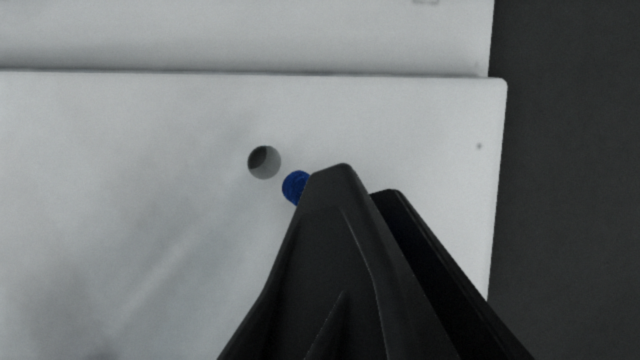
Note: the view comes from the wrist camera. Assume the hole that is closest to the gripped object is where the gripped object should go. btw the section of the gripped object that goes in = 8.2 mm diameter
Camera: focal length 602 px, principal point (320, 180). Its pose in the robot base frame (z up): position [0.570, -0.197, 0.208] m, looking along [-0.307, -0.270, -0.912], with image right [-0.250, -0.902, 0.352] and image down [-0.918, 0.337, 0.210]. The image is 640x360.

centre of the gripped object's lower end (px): (296, 185)
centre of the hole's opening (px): (264, 162)
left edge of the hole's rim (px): (247, 163)
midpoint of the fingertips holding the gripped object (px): (355, 181)
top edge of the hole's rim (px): (264, 145)
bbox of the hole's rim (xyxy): [248, 145, 280, 178]
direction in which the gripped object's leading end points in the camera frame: [-0.46, -0.28, 0.85]
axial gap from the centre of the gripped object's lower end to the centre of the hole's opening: 14.5 mm
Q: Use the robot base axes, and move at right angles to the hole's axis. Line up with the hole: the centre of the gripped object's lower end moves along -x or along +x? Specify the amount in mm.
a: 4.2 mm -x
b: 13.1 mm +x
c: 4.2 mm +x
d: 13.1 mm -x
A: c
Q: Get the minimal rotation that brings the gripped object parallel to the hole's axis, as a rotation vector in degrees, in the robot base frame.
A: [-5, 6, 0]
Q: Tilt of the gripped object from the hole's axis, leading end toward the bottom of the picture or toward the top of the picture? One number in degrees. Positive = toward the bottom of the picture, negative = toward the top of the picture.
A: -5
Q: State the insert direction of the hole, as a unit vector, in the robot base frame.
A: [0.00, 0.00, -1.00]
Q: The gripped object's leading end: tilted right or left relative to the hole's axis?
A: left
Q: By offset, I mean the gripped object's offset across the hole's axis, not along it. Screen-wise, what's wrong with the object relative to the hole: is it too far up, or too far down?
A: It's too far down on the screen.
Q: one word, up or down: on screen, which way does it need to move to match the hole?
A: up
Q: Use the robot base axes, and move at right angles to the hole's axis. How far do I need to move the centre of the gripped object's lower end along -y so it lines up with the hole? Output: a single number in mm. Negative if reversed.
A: -2.9
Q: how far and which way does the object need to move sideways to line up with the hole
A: 3.9 mm left
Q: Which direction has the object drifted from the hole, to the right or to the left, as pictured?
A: It has drifted to the right.
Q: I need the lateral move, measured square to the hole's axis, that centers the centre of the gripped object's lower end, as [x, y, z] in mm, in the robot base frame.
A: [4.2, 2.9, 0.0]
